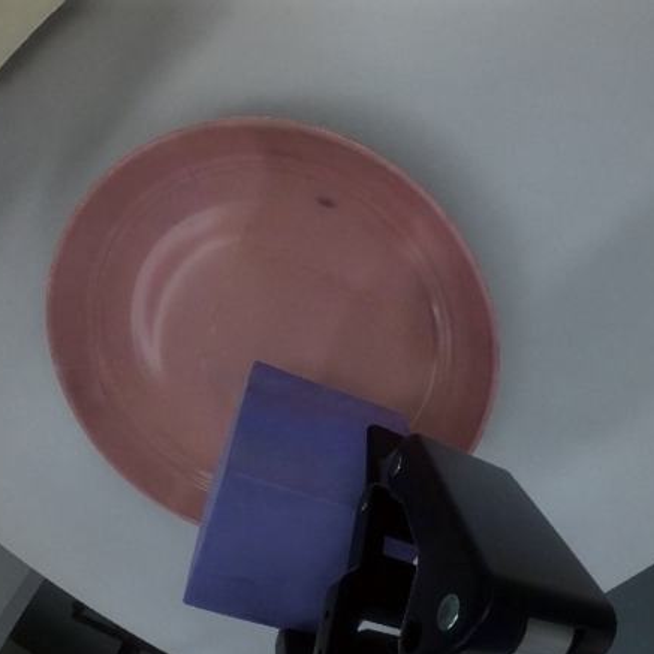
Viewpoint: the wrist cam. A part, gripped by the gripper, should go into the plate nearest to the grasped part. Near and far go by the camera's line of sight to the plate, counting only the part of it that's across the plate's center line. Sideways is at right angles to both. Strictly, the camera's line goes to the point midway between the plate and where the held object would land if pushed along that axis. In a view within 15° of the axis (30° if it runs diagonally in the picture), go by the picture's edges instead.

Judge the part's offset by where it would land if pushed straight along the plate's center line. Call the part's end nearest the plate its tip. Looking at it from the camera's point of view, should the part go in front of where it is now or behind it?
front

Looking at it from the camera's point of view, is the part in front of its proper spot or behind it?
behind

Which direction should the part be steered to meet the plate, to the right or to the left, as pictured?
It should be steered to the left.

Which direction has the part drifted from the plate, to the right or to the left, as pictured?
It has drifted to the right.

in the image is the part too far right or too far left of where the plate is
too far right

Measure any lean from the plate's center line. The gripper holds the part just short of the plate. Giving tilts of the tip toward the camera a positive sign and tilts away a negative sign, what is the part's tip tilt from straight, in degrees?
-4°

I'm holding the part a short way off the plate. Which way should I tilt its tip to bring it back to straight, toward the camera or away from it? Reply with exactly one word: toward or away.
toward

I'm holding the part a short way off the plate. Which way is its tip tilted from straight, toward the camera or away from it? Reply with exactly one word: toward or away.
away

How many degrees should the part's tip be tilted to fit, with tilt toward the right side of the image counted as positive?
8°

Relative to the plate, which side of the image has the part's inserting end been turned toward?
Left

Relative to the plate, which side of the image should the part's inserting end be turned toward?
Right
